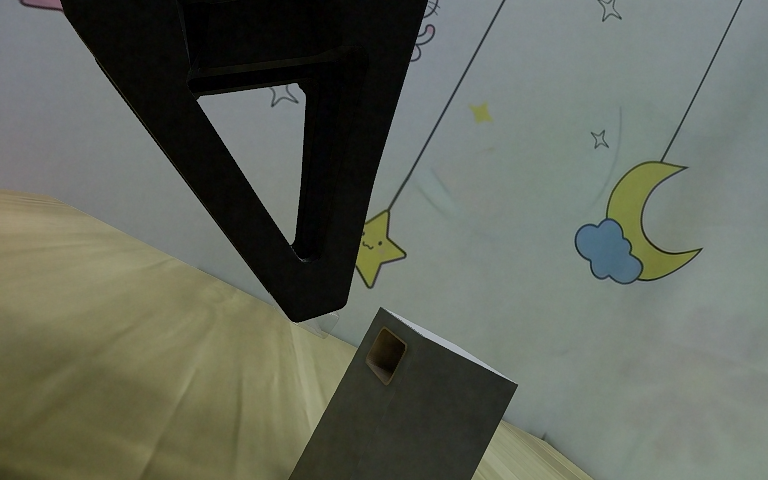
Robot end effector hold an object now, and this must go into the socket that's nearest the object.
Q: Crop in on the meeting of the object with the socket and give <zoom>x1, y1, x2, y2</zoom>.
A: <zoom>290, 250, 470, 430</zoom>
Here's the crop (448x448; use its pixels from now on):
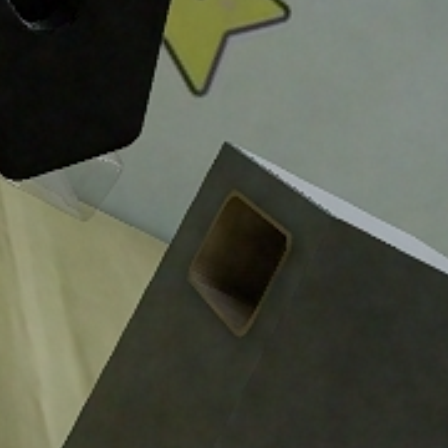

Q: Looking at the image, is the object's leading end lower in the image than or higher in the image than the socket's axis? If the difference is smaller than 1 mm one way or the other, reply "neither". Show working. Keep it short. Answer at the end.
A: Leading end at (88, 165), socket at (236, 258)
Gap along the axis ≈ 21.0 mm
Pushed straight in, it lands at (245, 242)
Its miss has a component of 18.3 px up in the image
Scale that way ≈ 8.85 px/mm
Offset = 18.3 / 8.85 = 2.1 mm
Final answer: higher

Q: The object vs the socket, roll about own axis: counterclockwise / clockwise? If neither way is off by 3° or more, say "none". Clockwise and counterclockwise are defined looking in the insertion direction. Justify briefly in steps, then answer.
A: Across its leading end, its midline runs from (68, 194) to (108, 137)
Matched to the socket, that would run from (70, 196) to (107, 135)
So it's rolled about 8° clockwise
Final answer: clockwise

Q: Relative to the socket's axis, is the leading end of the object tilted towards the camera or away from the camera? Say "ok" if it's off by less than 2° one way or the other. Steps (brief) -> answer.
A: Leading end at (88, 165)
10 mm back along its center line: (13, 124)
If it were straight, that would be at (8, 126)
The difference has a component of 2.6 px towards the camera
At about 2.05 px/mm, that's 2.6 / 2.05 = 1.3 mm
Its tail end leans asin(1.3 / 10) = 7° that way, so its leading end points away from the camera
Final answer: away

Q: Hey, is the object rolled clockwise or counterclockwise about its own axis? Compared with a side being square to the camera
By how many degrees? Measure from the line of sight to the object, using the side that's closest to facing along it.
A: clockwise, 14°
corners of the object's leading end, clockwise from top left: (90, 109), (127, 167), (86, 228), (53, 163)
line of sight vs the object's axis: 66°
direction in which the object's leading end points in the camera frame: [0.75, 0.51, 0.42]
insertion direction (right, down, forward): [0.82, 0.47, 0.32]
